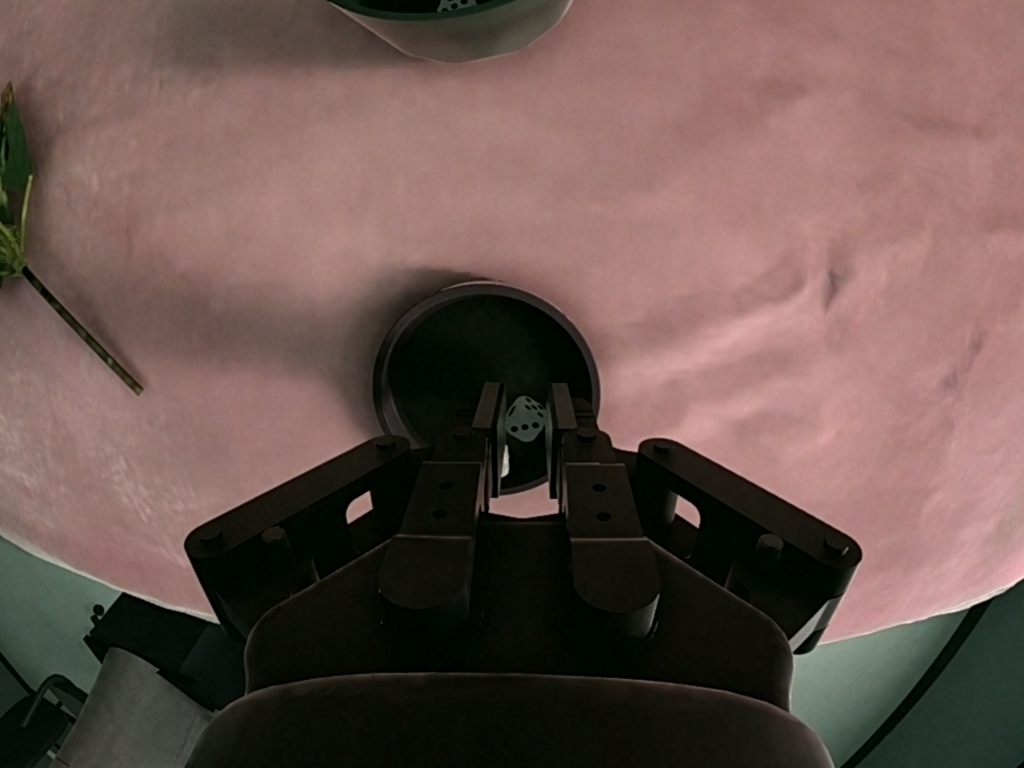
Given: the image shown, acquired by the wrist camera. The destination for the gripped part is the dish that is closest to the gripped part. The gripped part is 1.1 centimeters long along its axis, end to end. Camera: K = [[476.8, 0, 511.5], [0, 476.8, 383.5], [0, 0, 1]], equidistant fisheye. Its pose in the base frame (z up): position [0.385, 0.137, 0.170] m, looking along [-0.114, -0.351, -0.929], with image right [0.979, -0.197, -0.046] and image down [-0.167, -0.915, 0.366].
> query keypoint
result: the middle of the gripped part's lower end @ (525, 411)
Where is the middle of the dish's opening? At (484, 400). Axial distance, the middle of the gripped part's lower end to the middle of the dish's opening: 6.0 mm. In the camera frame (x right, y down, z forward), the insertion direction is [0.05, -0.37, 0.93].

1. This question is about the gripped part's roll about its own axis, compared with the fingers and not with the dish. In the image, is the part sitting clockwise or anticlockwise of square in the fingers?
clockwise
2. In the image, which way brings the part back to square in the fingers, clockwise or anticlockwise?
anticlockwise
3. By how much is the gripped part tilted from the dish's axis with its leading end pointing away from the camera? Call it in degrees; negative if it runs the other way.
-5
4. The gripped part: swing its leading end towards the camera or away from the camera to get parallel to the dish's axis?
Away
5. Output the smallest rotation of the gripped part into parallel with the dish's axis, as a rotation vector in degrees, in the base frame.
[-5, 1, 0]
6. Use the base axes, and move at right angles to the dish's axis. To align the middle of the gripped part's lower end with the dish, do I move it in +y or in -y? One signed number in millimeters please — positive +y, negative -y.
4.1
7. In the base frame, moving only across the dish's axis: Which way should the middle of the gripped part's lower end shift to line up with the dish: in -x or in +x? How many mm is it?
-x, 14.5 mm
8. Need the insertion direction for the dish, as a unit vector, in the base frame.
[0.00, 0.00, -1.00]
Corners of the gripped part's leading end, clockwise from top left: (521, 391), (547, 407), (530, 429), (504, 414)
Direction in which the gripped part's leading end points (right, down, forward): [0.05, -0.44, 0.90]
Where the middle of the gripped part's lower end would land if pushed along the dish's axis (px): (526, 403)
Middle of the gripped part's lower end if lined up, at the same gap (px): (482, 407)
